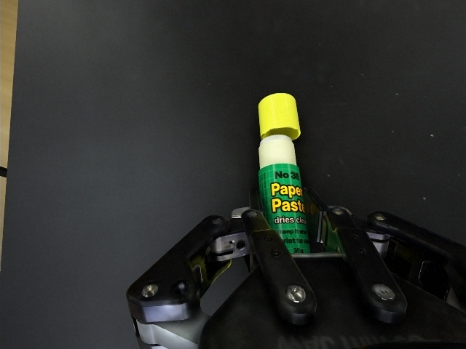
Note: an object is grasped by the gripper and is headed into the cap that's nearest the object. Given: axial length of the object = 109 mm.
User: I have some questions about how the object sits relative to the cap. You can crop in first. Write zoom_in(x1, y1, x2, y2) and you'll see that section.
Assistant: zoom_in(160, 80, 350, 270)
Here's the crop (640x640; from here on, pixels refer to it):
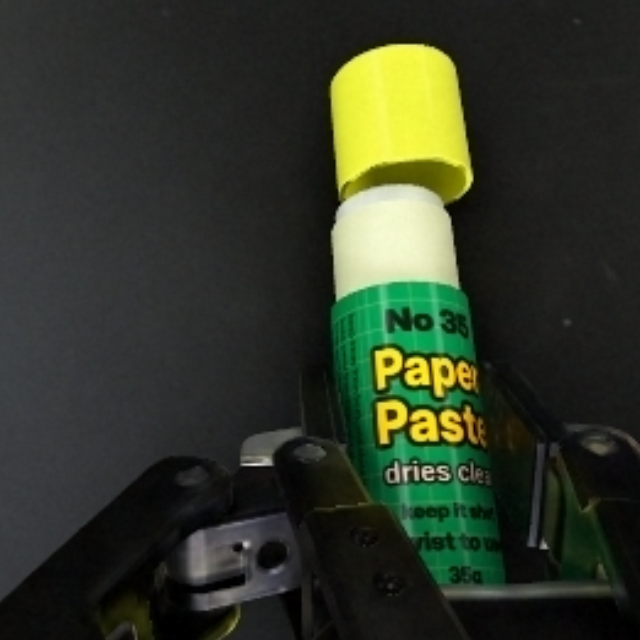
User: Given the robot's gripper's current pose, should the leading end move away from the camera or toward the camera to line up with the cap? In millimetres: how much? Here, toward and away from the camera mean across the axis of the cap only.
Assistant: Toward, 1.7 mm
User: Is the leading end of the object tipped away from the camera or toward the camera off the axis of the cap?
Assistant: Away
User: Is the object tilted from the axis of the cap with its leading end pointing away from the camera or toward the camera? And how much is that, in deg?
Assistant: Away, 4°
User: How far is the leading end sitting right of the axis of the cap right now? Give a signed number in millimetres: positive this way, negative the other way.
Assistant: -4.1
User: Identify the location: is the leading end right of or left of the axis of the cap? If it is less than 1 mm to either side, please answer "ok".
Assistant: Left
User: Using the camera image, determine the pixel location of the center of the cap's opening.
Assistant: (404, 190)
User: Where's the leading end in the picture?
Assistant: (388, 210)
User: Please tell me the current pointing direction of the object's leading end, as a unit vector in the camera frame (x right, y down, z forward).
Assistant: [-0.02, -0.93, 0.37]
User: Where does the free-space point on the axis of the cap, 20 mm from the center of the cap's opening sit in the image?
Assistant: (414, 270)
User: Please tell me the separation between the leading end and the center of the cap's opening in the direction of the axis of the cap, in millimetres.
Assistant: 3.9 mm
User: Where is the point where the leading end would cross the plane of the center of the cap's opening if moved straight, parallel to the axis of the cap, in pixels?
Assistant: (387, 195)
